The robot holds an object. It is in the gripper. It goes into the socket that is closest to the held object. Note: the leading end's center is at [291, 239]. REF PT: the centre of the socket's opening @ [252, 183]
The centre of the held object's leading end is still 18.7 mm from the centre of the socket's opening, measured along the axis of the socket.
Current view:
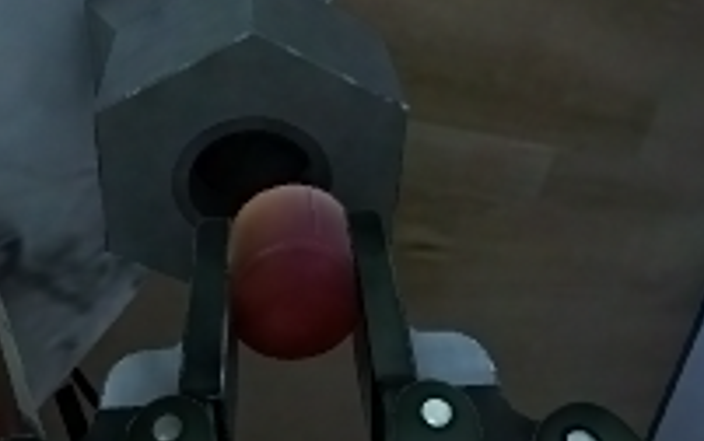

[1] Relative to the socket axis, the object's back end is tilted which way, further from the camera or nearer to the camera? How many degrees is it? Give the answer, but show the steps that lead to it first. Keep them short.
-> Leading end at [291, 239]
10 mm back along its center line: [294, 271]
If it were straight, that would be at [294, 278]
The difference has a component of 5.9 px nearer to the camera
At about 3.97 px/mm, that's 5.9 / 3.97 = 1.5 mm
Its back end leans asin(1.5 / 10) = 9° that way, so its leading end points further from the camera
=> 9° nearer

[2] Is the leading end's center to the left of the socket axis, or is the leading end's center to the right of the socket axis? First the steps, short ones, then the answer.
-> Leading end at [291, 239], socket at [252, 183]
Gap along the axis ≈ 18.7 mm
Pushed straight in, it lands at [285, 179]
Its miss has a component of 33.3 px to the right
Scale that way ≈ 4.51 px/mm
Offset = 33.3 / 4.51 = 7.4 mm
=> Right
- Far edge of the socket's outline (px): [255, 233]
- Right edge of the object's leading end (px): [353, 235]
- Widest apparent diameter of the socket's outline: 128 px
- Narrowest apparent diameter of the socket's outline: 103 px
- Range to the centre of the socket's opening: 17.2 cm
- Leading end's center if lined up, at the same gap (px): [254, 244]
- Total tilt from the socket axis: 9°
